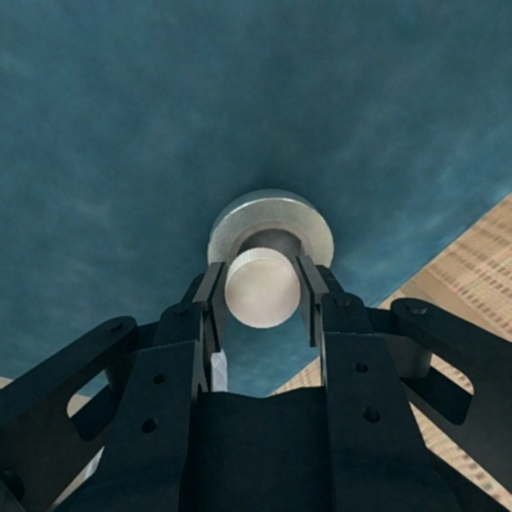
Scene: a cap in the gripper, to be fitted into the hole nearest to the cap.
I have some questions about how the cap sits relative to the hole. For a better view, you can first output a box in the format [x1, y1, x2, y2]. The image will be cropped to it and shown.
[190, 180, 370, 360]
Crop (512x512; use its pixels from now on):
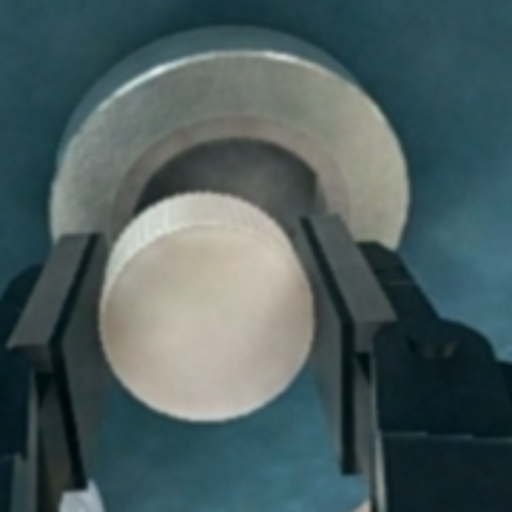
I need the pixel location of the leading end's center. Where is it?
(202, 285)
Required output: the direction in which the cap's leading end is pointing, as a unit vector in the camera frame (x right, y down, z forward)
[-0.03, -0.24, 0.97]
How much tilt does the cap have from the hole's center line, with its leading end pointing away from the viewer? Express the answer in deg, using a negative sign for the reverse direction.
18
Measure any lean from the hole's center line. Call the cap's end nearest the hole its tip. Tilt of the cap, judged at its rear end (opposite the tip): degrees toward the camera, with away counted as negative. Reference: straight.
18°
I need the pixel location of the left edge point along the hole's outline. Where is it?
(134, 244)
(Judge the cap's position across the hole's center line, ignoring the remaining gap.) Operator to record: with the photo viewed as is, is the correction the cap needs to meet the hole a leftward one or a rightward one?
Rightward
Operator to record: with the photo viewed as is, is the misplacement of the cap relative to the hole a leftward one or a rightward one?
Leftward
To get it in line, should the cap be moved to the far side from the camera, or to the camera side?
To the camera side, 1.6 mm.
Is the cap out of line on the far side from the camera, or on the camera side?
On the far side from the camera, 1.6 mm.
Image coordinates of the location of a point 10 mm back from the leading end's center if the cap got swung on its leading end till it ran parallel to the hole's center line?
(207, 324)
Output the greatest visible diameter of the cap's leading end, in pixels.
194
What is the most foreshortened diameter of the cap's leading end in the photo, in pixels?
182
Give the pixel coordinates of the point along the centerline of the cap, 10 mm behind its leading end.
(205, 307)
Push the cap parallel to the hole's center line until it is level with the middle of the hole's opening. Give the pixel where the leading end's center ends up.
(195, 240)
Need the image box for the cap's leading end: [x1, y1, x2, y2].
[105, 191, 298, 374]
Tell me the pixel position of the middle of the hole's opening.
(231, 226)
